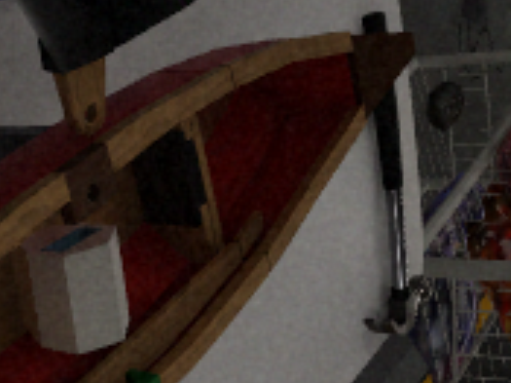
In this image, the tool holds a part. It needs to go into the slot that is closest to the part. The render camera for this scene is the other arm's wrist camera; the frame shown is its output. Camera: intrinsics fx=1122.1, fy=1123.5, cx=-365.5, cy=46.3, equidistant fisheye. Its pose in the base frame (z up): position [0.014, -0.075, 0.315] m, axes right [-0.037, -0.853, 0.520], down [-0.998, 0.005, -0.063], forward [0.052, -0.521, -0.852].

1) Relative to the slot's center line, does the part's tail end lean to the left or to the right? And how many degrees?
3 deg right

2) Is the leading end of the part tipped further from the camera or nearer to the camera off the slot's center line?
further

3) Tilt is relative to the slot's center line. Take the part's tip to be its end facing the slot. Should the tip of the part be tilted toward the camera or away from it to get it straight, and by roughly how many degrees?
Toward the camera, 8°

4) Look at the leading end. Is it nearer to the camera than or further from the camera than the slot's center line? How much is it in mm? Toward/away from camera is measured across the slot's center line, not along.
Hard to tell from this view: probably between 15.0 mm nearer and 2.0 mm nearer. I'd look again from closer, or from another side.

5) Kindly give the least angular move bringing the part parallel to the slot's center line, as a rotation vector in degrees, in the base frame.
[-2, 7, -5]

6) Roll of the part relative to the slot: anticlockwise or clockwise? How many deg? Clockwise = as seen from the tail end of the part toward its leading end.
9 deg clockwise

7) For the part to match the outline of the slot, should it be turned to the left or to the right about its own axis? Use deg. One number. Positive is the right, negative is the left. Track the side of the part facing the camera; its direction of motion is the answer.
9

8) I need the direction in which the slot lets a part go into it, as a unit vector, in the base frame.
[-0.97, -0.25, 0.00]

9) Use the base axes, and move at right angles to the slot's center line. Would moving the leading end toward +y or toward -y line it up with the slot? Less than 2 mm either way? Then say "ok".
+y
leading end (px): x=88, y=132
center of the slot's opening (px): x=71, y=239
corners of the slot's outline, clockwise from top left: x=44, y=248, x=79, y=228, x=97, y=230, x=63, y=250
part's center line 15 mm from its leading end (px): x=82, y=87
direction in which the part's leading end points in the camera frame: [0.25, 0.94, 0.22]
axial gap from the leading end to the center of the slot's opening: 34.8 mm
